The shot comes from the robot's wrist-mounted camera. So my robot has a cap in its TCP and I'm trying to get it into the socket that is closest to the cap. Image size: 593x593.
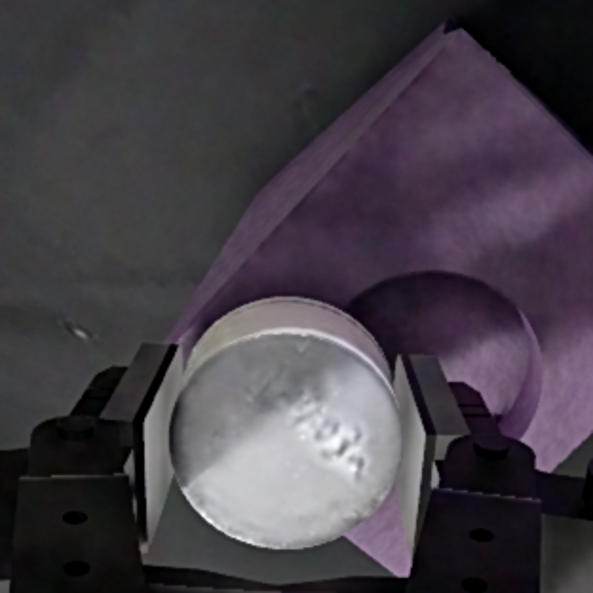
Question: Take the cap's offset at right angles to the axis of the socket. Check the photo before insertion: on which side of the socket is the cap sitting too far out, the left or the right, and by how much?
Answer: The left, 26.9 mm

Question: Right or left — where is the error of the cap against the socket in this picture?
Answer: Left

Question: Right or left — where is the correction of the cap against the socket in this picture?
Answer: Right

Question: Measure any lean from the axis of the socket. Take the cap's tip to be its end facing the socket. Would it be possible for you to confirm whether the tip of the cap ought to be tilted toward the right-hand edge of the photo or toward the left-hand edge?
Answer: It ought to be tilted toward the right-hand edge.

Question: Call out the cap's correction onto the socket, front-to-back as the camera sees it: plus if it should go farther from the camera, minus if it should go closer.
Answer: -1.0 mm

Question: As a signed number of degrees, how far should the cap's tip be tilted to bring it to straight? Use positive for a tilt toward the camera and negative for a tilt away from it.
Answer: +3°

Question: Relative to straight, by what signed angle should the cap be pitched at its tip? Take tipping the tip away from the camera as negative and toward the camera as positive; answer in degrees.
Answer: +3°

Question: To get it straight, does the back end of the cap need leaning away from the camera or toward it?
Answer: Away from the camera
